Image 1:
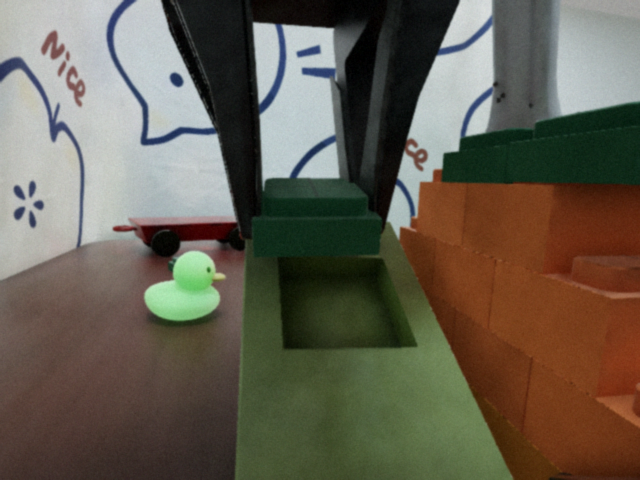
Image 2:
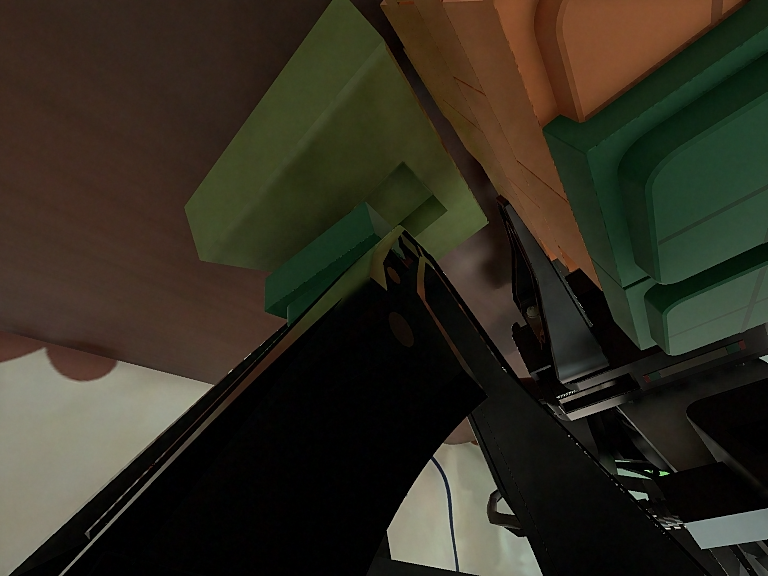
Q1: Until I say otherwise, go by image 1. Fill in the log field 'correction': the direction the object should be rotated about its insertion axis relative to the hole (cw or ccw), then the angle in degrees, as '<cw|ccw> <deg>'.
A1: ccw 2.4
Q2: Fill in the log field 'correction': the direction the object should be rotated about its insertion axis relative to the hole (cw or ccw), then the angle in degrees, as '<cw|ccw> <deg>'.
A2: ccw 2.4
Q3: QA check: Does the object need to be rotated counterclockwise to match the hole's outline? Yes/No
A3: Yes
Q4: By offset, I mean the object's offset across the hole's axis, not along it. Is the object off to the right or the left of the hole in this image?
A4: The left
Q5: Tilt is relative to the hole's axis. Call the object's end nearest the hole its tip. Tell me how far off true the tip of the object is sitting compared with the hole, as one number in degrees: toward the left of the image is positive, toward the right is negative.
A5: -9.7°
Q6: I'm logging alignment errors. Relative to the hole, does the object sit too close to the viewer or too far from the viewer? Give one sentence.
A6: It sits too far from the viewer.
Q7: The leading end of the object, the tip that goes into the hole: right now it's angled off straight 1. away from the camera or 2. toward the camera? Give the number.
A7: 2
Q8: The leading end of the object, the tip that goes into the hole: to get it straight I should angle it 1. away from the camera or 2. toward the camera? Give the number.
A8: 1
